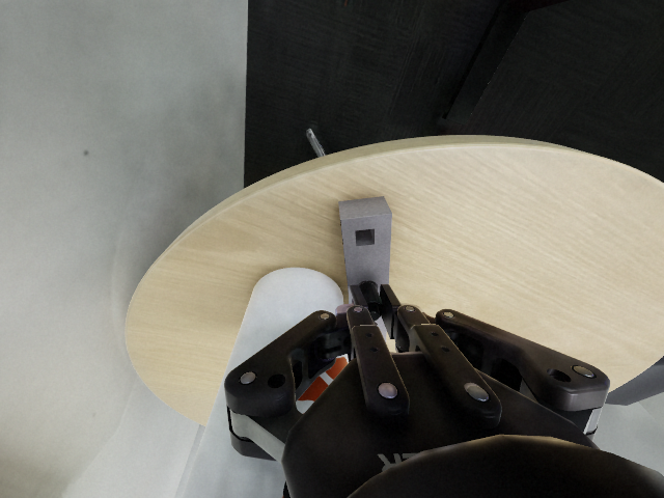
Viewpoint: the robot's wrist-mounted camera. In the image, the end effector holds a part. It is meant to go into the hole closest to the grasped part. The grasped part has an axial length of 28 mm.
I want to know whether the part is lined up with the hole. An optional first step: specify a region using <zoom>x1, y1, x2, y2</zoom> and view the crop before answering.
<zoom>290, 270, 400, 380</zoom>
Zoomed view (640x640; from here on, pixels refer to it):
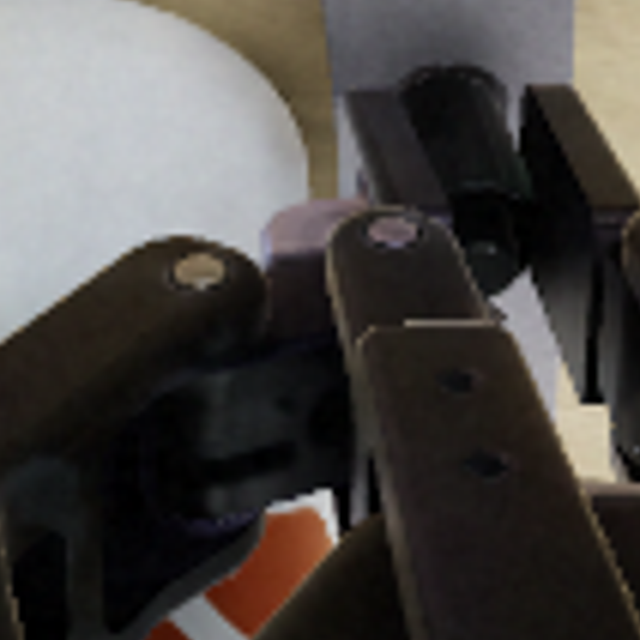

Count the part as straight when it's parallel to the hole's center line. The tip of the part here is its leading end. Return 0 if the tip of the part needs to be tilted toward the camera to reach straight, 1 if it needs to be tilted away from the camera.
0

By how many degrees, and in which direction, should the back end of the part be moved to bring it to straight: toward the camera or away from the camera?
7°, away from the camera
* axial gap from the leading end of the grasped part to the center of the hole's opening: 5 mm

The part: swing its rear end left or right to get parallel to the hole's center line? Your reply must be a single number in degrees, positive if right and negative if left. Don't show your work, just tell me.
-1
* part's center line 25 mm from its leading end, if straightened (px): (472, 273)
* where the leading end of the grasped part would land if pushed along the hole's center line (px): (437, 90)
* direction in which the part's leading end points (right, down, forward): [-0.02, -0.50, 0.87]
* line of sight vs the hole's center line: 48°
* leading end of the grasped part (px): (443, 118)
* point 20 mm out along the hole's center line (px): (467, 225)

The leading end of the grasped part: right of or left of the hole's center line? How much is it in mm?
0 mm
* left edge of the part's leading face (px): (385, 128)
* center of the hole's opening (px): (444, 109)
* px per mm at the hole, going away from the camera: 4.9
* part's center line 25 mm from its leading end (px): (474, 256)
